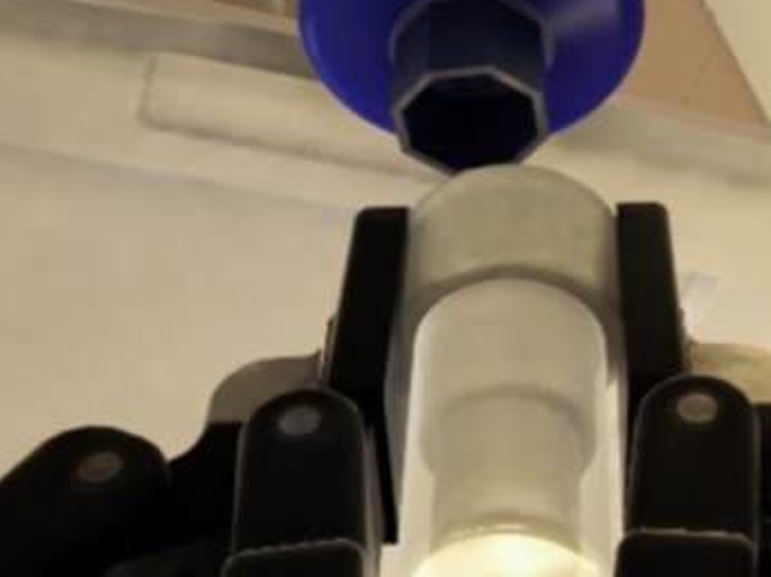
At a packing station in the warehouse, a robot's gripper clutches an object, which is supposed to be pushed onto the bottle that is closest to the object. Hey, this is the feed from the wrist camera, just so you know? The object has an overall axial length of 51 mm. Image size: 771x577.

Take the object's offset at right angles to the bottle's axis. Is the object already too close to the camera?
Yes

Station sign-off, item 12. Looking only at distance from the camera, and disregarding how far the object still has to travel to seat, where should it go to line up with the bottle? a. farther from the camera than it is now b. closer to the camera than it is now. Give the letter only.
a

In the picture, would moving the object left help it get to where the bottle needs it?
Yes

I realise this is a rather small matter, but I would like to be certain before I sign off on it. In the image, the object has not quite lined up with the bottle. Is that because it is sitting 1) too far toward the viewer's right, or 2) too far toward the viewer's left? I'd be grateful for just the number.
1

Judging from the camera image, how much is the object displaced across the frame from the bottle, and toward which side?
5.5 mm toward the right

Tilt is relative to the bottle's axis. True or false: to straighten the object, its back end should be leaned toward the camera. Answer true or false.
false

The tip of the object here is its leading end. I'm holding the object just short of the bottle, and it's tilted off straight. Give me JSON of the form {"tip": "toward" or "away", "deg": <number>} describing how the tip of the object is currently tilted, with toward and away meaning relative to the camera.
{"tip": "away", "deg": 7}
